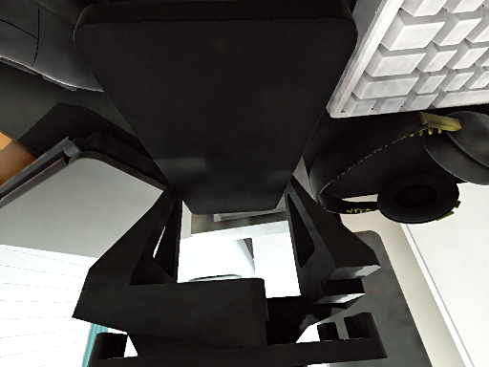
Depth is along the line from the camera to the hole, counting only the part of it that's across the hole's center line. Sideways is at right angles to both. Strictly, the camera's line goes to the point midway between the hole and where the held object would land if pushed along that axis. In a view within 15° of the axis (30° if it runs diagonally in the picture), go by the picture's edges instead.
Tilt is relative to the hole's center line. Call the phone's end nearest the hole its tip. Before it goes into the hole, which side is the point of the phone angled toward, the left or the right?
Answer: It's angled toward the left.
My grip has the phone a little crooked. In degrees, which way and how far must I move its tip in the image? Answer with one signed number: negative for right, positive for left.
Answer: -9°
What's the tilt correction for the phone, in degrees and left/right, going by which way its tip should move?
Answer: 9° right
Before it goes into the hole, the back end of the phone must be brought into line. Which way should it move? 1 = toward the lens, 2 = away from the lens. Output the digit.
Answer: 2
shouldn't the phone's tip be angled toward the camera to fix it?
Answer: yes
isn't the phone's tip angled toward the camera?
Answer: no
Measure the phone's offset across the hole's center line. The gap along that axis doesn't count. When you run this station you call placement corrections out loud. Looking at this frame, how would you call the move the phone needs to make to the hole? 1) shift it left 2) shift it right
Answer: 2
